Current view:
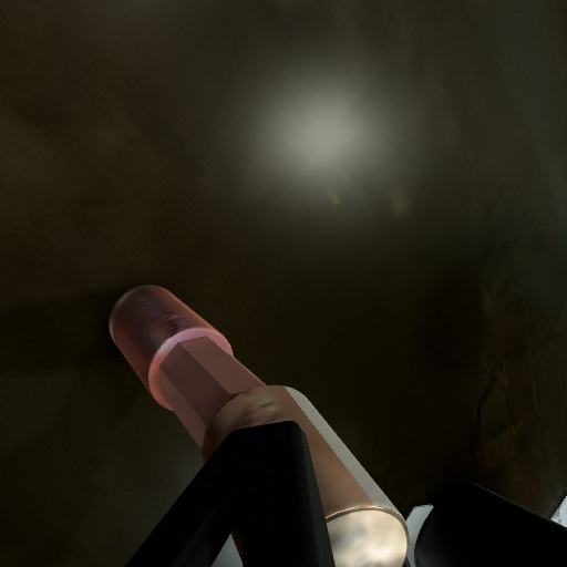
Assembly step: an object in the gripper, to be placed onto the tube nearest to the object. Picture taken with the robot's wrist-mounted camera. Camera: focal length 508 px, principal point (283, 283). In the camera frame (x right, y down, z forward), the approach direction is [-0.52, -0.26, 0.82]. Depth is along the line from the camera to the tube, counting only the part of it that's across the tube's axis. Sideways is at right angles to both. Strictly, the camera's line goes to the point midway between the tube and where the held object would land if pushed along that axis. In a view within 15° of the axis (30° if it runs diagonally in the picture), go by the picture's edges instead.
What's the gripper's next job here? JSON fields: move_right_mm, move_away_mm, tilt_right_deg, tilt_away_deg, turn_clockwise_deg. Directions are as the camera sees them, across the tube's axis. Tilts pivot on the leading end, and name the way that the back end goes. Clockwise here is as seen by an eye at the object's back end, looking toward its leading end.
{"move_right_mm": -0.7, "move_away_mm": 0.0, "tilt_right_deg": 9, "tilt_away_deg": 2, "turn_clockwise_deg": 0}

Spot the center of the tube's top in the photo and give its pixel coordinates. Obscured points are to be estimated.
(248, 429)

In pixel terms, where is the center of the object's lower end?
(260, 436)

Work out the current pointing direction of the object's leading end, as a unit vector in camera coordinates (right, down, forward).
[-0.39, -0.34, 0.86]

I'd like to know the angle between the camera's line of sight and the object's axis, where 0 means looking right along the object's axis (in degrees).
42°

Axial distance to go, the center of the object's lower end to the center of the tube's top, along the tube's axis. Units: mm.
4.4 mm

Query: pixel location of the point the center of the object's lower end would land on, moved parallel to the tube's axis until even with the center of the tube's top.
(250, 427)
